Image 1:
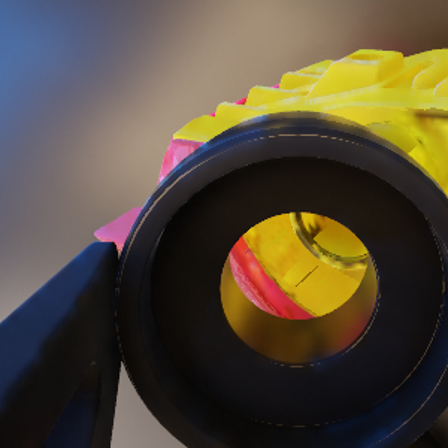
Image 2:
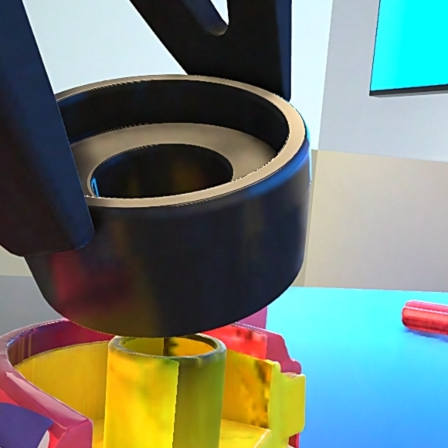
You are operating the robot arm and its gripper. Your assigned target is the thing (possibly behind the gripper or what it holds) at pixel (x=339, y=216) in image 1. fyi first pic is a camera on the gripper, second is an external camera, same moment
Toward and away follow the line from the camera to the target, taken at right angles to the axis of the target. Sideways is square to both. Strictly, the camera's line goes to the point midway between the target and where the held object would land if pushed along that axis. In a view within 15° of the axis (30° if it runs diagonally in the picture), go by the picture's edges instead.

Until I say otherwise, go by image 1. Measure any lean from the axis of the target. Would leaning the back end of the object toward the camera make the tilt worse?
Yes
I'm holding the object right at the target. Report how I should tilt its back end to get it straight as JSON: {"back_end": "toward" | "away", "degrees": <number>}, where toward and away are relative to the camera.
{"back_end": "away", "degrees": 25}
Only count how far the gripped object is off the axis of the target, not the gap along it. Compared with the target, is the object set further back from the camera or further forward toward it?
Further forward
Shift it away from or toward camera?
Away
